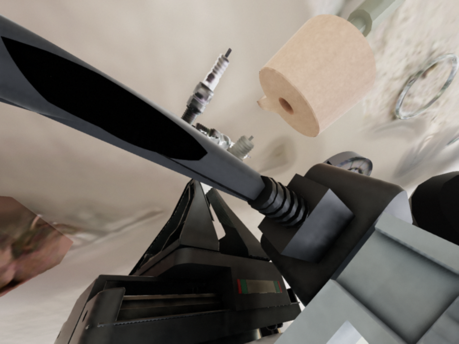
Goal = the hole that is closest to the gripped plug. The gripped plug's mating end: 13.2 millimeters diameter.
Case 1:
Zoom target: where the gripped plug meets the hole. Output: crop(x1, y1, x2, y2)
crop(210, 70, 330, 190)
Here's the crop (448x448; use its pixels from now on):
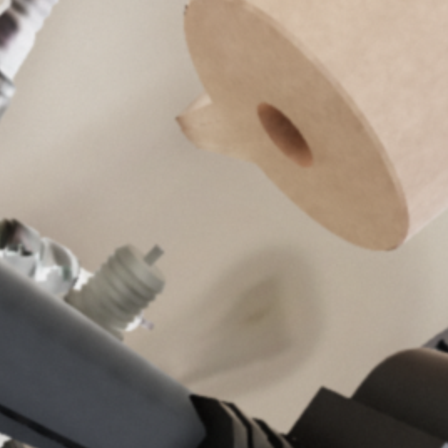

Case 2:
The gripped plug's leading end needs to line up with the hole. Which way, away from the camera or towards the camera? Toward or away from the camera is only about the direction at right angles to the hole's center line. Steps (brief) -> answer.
Leading end at (161, 246), hole at (284, 136)
Gap along the axis ≈ 30.0 mm
Pushed straight in, it lands at (286, 133)
Its miss has a component of 2.9 px towards the camera
Scale that way ≈ 1.79 px/mm
Offset = 2.9 / 1.79 = 1.6 mm
=> away

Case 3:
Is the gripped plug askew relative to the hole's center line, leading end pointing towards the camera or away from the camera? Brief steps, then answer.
If it were straight, the gripped plug would be seen about 88° from end-on
It's seen about 97° from end-on
Its rear end leans 97 - 88 = 9° away from the camera, so its leading end points towards the camera
=> towards

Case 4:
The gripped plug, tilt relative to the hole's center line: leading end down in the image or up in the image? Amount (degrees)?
up, 4 degrees

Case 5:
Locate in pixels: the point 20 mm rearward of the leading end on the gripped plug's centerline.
(94, 316)

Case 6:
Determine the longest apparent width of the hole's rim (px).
82 px

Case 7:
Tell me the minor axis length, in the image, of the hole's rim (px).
27 px

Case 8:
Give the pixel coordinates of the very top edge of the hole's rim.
(258, 104)

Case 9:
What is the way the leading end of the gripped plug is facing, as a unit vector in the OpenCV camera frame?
[0.65, -0.65, -0.40]

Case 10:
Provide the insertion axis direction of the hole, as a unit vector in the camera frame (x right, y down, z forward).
[0.73, -0.64, -0.24]
